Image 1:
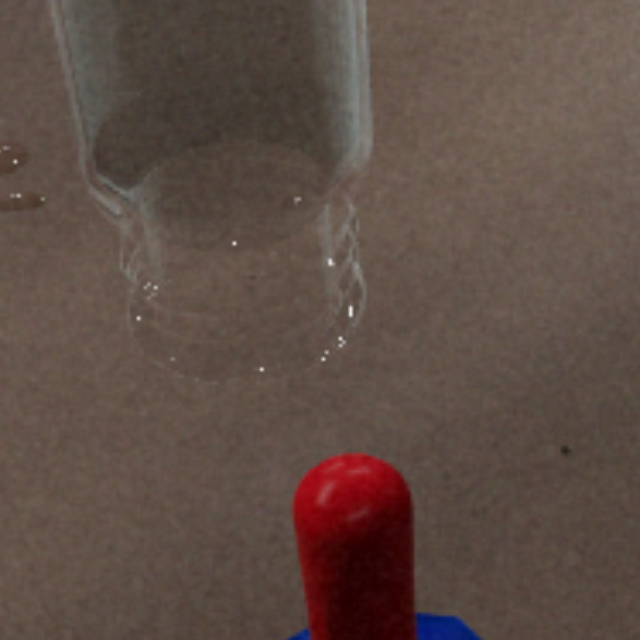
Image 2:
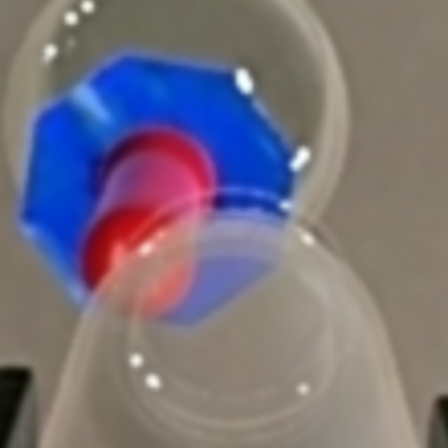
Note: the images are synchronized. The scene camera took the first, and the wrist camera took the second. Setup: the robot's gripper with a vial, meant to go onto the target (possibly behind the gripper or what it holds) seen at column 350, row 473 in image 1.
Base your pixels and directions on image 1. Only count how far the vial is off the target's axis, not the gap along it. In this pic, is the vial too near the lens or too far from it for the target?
Too far
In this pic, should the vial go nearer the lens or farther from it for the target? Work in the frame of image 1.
Nearer
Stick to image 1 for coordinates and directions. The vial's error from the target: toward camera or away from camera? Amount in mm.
Away from camera, 7 mm.
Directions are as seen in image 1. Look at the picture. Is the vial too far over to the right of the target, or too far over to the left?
left
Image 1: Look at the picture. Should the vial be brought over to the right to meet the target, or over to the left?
right
